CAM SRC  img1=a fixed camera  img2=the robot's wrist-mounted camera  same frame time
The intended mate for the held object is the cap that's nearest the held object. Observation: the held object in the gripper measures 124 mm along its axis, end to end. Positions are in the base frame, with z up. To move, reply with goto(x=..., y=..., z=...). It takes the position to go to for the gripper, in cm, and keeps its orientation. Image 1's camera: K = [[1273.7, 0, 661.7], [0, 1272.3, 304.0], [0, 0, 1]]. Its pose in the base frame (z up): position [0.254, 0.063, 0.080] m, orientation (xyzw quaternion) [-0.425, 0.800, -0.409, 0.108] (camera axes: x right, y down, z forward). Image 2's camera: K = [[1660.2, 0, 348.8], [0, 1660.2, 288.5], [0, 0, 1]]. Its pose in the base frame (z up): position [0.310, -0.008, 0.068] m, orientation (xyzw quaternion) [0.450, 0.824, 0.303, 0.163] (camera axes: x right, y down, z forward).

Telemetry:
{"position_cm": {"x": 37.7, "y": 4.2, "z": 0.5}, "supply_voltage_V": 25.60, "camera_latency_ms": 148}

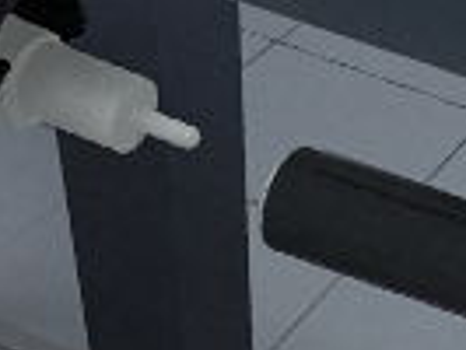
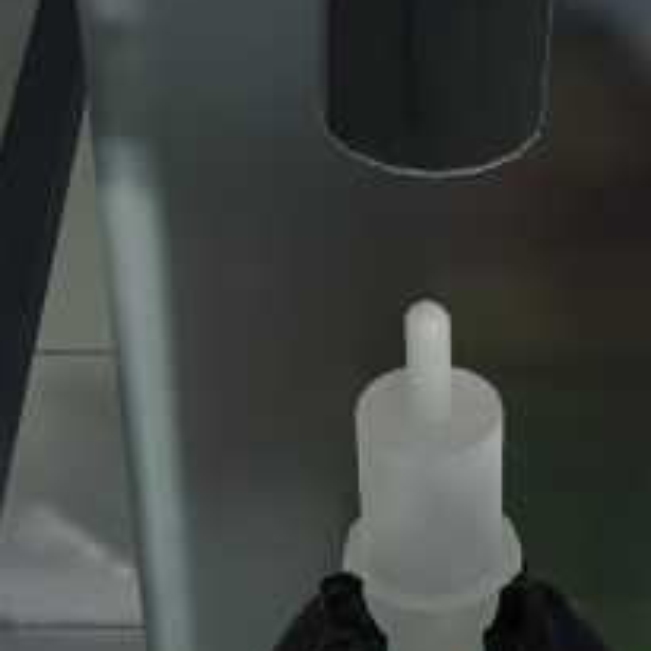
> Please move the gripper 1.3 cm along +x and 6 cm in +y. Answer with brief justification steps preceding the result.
Now at {"x": 37.7, "y": 4.2, "z": 0.5}
Move by {"x": 1.3, "y": 6.0, "z": 0.0}
x: 37.7 + 1.3 = 39.0
y: 4.2 + 6.0 = 10.2
z: 0.5 + 0.0 = 0.5
Answer: goto(x=39.0, y=10.2, z=0.5)
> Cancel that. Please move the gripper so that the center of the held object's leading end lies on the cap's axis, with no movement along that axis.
goto(x=37.7, y=4.2, z=0.2)
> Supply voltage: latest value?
25.60 V
